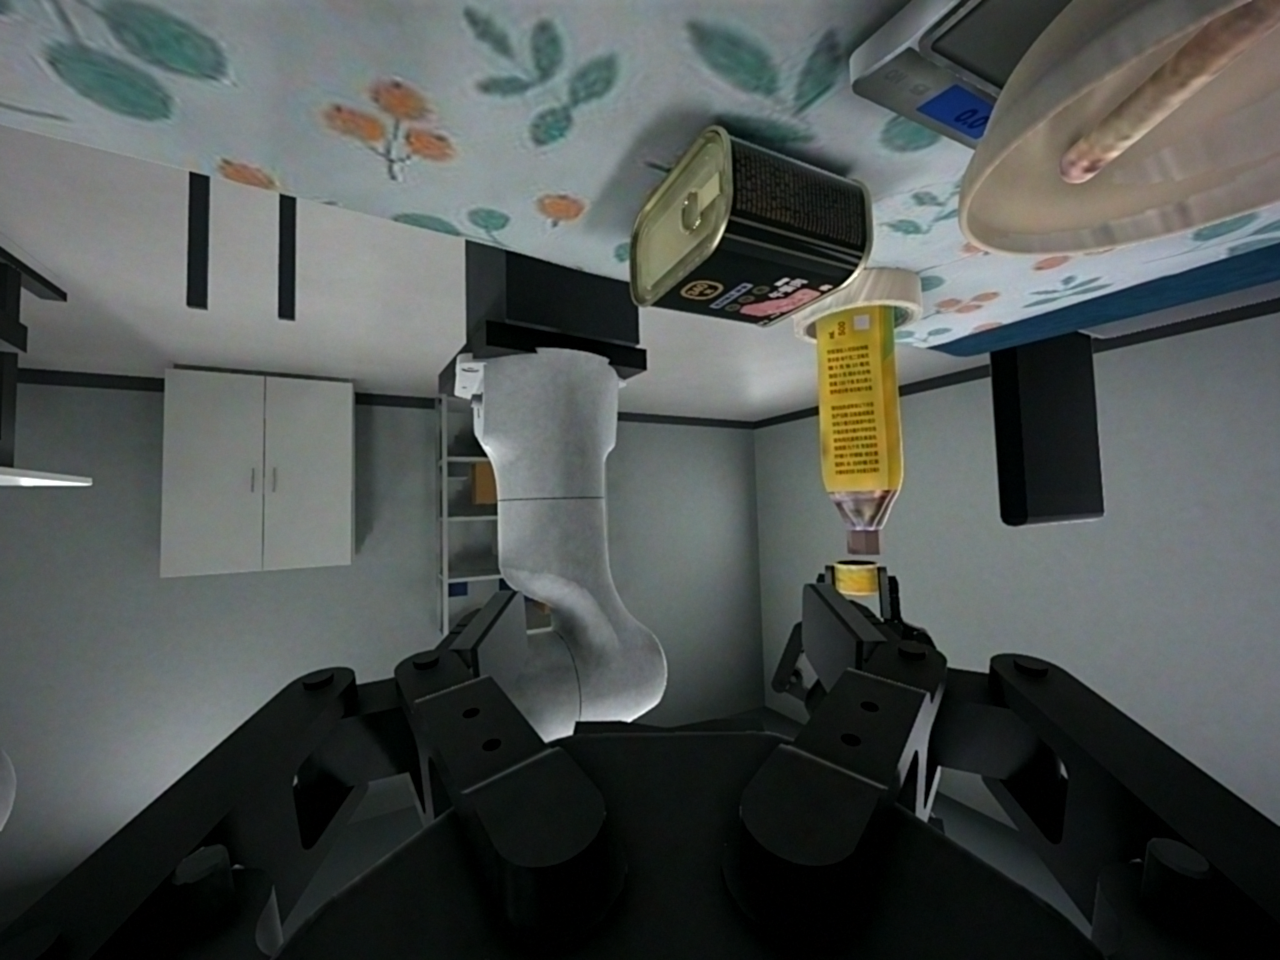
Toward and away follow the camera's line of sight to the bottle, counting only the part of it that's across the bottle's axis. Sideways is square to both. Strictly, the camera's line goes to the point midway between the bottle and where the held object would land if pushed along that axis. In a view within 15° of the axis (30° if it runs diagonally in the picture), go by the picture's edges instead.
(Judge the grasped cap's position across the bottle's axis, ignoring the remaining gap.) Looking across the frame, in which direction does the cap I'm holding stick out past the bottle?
To the left.
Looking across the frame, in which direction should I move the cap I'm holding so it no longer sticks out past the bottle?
To the right.
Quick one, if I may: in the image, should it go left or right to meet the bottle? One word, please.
right
